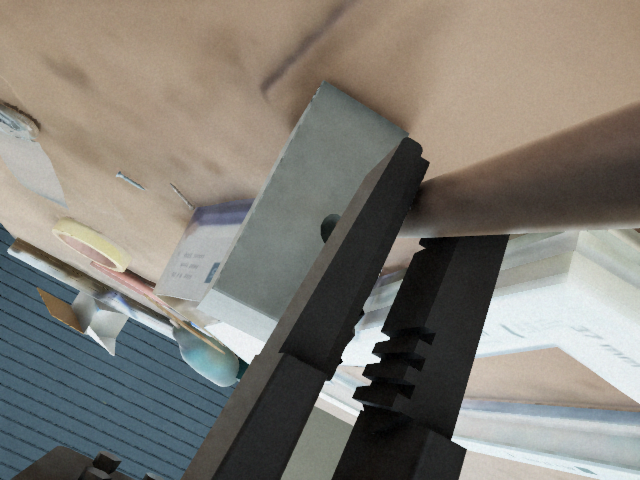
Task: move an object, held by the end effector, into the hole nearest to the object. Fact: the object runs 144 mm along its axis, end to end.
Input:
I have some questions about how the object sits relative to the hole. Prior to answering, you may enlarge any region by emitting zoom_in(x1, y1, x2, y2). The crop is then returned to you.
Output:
zoom_in(280, 170, 380, 270)
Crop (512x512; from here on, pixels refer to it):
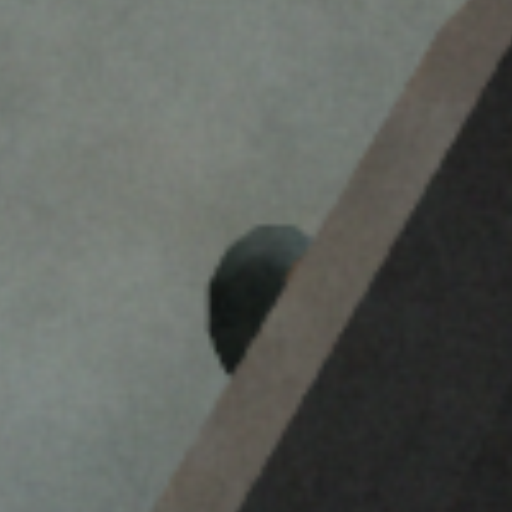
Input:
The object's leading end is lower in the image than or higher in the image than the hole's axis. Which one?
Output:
lower
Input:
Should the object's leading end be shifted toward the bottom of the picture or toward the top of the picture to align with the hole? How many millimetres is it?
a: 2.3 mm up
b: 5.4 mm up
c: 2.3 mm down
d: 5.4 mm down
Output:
a
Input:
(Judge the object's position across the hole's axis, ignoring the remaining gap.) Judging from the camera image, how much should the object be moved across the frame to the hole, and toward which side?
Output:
2.8 mm toward the right
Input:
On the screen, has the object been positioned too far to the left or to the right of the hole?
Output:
It has been positioned too far to the left.
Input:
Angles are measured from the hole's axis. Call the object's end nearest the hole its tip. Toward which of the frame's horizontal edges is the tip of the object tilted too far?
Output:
Toward the top edge
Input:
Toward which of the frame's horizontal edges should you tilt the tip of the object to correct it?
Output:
Toward the bottom edge
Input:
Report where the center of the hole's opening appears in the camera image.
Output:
(293, 317)
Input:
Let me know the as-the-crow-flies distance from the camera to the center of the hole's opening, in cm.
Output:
16.7 cm
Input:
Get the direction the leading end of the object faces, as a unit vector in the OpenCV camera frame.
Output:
[-0.15, 0.02, 0.99]
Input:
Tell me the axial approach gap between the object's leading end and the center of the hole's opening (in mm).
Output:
12.4 mm
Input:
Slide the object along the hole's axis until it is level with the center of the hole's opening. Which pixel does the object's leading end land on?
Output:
(254, 345)
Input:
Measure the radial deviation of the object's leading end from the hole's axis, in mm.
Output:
3.6 mm
